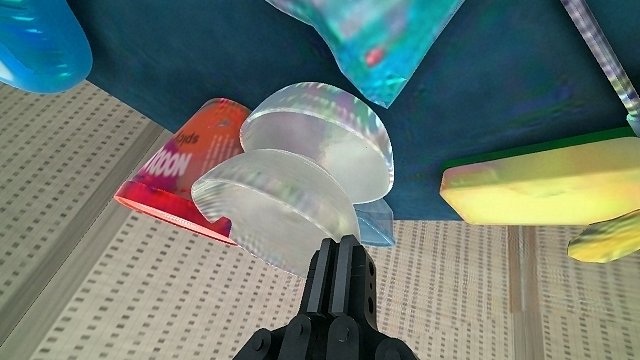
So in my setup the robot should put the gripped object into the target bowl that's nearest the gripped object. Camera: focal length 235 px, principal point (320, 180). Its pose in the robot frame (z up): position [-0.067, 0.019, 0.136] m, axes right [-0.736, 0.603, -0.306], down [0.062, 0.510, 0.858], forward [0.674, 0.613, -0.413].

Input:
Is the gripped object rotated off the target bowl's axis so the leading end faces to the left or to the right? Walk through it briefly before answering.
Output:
Leading end at (306, 180)
50 mm back along its center line: (274, 232)
If it were straight, that would be at (283, 240)
The difference has a component of 10.7 px to the left
At about 1.44 px/mm, that's 10.7 / 1.44 = 7.4 mm
Its back end leans asin(7.4 / 50) = 9° that way, so its leading end points to the right
Answer: right
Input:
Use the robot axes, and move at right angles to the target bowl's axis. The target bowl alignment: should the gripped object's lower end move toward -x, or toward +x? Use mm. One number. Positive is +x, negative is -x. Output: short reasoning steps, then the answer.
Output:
Move to the right ≈ 1.8 mm, along [-0.63, 0.78, 0.00]
Move further from the camera ≈ -10.7 mm, along [0.78, 0.63, 0.00]
x: 1.8 × -0.63 + -10.7 × 0.78 = -9.5 mm
Answer: -9.5
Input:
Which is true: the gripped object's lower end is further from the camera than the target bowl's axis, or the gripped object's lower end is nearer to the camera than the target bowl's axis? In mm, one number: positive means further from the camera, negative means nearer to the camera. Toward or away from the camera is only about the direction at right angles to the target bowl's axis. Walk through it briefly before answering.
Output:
Leading end at (306, 180), target bowl at (313, 168)
Gap along the axis ≈ 7.3 mm
Pushed straight in, it lands at (309, 172)
Its miss has a component of 5.9 px further from the camera
Scale that way ≈ 0.55 px/mm
Offset = 5.9 / 0.55 = 10.7 mm
Answer: 10.7
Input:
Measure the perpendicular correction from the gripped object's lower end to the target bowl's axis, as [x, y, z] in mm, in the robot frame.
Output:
[-9.4, -5.4, 0.0]
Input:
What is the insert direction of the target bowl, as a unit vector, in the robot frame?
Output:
[0.00, 0.00, -1.00]
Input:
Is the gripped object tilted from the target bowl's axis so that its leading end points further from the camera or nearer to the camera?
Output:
further
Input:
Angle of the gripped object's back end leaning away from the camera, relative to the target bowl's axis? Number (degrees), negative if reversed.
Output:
-11
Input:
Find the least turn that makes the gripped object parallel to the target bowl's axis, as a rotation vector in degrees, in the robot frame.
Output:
[-14, 3, 0]
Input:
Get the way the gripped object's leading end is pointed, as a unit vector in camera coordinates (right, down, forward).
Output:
[0.40, -0.71, 0.58]
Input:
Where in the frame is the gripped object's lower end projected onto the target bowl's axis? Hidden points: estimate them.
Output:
(310, 176)
